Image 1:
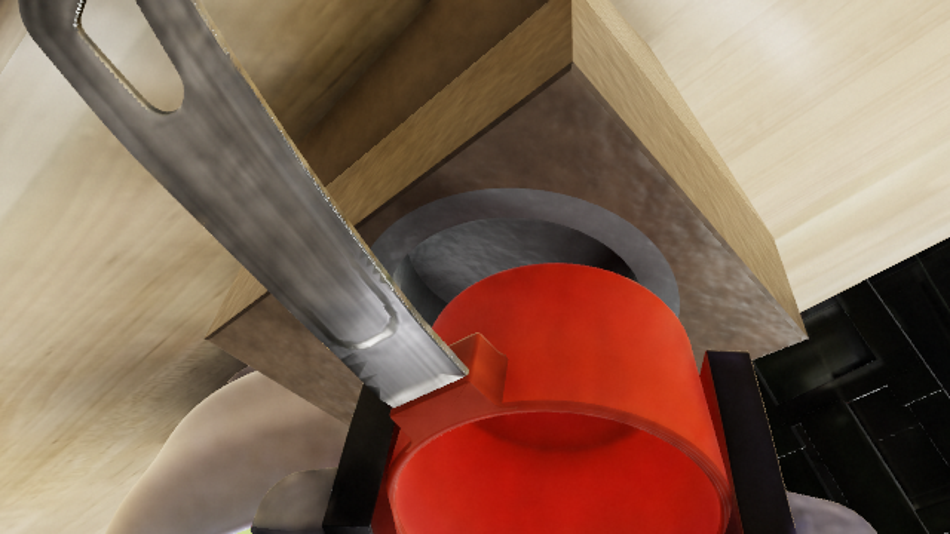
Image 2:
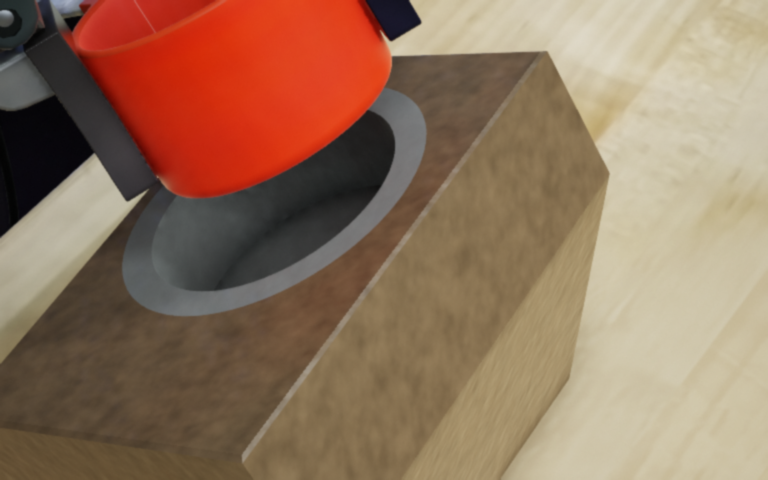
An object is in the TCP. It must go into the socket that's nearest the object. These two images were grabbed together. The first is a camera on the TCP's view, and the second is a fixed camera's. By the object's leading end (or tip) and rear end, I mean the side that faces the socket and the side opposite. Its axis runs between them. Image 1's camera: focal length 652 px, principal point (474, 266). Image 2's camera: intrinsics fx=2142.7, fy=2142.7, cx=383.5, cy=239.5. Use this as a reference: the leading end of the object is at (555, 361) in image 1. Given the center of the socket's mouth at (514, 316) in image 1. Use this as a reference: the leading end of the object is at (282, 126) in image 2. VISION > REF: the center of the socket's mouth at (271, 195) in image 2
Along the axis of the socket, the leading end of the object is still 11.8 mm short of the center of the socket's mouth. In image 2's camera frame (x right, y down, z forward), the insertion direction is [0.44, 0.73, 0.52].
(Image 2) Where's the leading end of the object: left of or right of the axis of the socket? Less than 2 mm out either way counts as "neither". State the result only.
Right

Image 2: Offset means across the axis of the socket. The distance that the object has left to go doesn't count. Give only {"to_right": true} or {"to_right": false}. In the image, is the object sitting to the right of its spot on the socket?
{"to_right": true}

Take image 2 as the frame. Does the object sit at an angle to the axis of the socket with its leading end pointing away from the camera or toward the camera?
Toward

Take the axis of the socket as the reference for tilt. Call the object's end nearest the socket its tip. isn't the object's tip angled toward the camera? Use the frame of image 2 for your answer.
yes
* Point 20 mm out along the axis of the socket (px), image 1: (507, 394)
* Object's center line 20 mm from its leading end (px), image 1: (554, 442)
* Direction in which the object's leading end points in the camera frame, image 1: [0.11, -0.58, 0.81]
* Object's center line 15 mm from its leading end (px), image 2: (244, 62)
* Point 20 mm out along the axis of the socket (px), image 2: (223, 117)
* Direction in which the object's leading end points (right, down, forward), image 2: [0.47, 0.79, 0.40]
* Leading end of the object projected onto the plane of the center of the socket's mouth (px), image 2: (310, 171)
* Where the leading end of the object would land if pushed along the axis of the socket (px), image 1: (556, 316)
